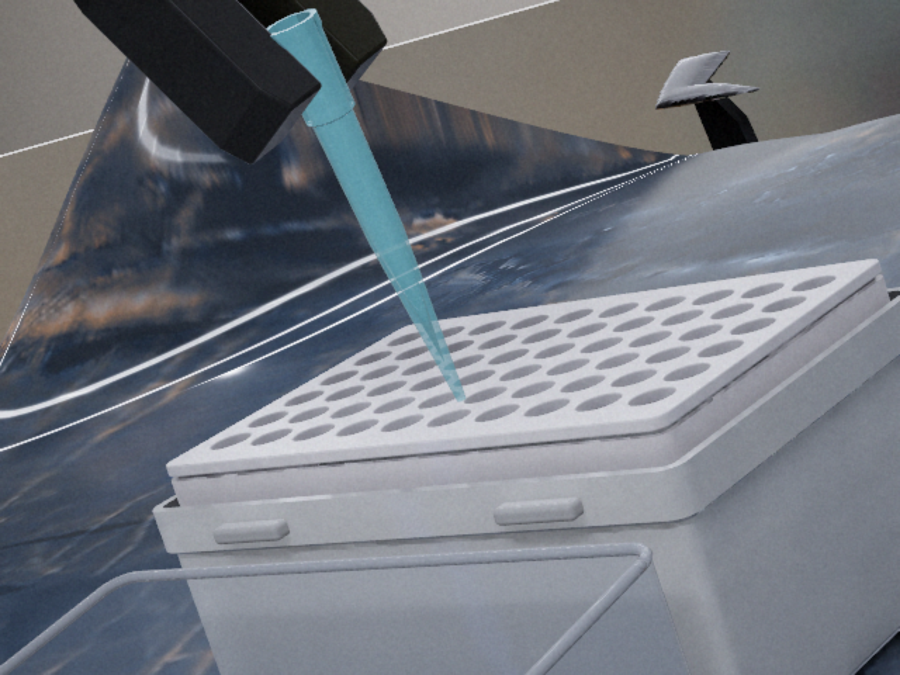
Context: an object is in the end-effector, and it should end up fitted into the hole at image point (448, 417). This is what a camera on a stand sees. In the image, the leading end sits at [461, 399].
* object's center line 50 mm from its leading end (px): [339, 131]
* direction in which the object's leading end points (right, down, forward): [0.39, 0.85, 0.35]
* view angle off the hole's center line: 77°
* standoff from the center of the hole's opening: 3.4 mm
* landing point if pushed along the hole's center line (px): [467, 418]
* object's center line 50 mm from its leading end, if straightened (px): [368, 111]
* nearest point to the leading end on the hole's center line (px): [442, 399]
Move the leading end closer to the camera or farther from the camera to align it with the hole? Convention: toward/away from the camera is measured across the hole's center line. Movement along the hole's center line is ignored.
farther
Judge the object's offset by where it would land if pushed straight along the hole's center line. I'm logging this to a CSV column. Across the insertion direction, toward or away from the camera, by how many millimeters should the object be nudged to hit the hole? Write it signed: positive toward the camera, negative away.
-4.5
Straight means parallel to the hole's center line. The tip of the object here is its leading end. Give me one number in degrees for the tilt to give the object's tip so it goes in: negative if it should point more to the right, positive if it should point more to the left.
+6°
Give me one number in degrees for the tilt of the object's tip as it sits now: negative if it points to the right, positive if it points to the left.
-6°
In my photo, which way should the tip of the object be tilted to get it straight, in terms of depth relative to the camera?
Toward the camera
